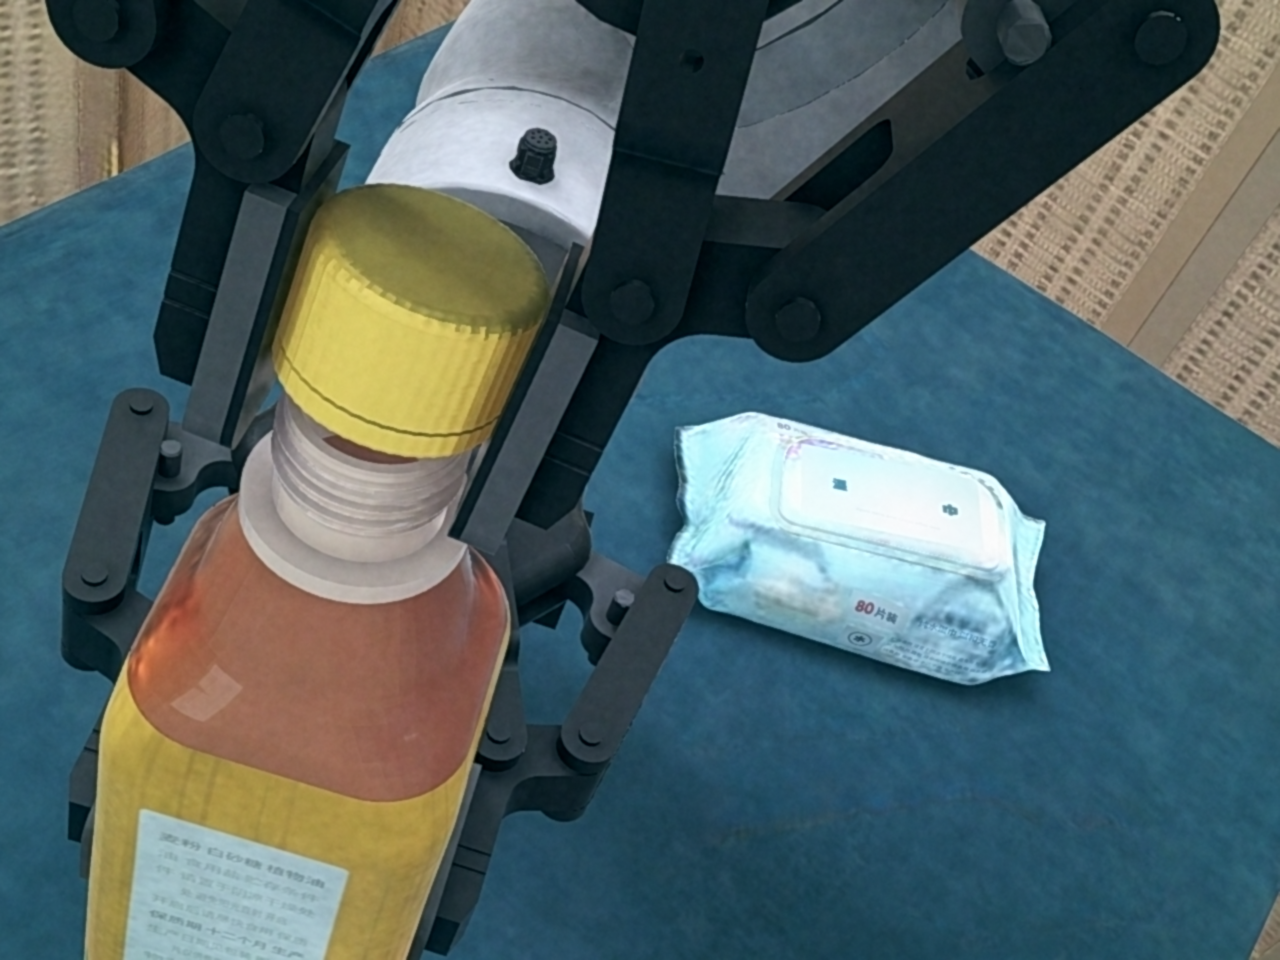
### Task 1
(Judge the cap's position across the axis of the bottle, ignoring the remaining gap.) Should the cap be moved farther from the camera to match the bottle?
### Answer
Yes
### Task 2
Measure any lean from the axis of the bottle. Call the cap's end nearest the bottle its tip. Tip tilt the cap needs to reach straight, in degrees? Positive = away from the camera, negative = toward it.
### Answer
+8°
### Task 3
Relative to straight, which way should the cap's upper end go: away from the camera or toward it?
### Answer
Its upper end should go toward the camera.
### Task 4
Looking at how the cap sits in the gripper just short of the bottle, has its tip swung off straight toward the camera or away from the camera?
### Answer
Its tip has swung 8° toward the camera.
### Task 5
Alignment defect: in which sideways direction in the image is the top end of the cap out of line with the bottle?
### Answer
Right
